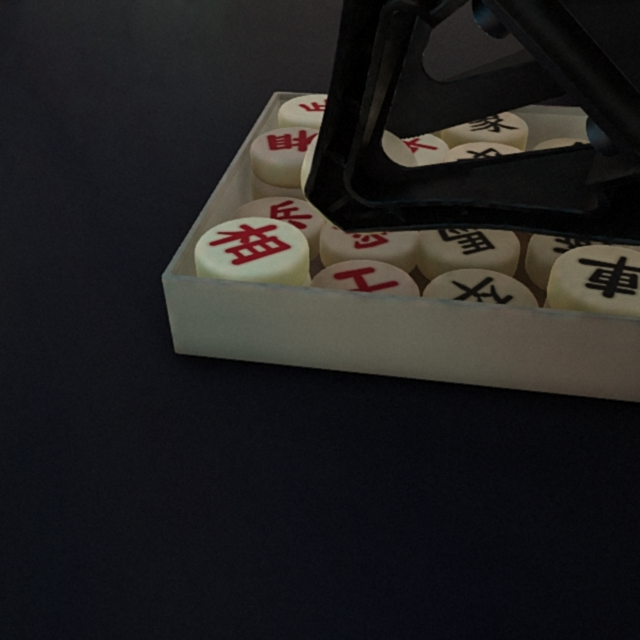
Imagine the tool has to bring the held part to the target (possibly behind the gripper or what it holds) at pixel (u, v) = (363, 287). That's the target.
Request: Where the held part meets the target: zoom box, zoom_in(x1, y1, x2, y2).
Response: zoom_in(170, 130, 460, 420)
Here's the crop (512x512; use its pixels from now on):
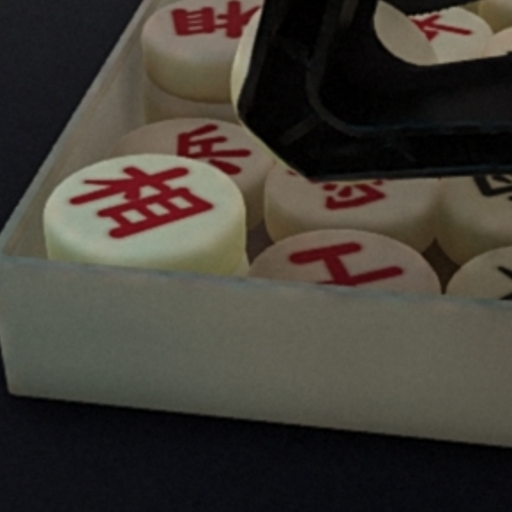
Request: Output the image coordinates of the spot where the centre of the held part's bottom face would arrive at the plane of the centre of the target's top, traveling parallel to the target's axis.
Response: (324, 232)
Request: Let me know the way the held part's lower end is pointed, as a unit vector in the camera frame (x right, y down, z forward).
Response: [-0.22, 0.46, 0.86]
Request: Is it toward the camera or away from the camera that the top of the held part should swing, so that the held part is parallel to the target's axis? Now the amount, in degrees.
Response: away, 23°
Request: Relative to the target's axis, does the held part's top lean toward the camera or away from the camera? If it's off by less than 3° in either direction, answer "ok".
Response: toward
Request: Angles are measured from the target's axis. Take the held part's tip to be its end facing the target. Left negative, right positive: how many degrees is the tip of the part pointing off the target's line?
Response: -14°
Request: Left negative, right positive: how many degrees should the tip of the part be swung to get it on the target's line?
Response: 14°
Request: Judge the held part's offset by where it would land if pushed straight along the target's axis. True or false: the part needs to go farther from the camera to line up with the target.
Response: False
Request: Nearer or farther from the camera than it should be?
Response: farther
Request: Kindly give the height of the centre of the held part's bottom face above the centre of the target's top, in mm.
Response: 19.4 mm
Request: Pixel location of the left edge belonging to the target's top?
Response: (243, 274)
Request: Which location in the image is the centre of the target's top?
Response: (341, 277)
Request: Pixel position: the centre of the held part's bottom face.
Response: (328, 106)
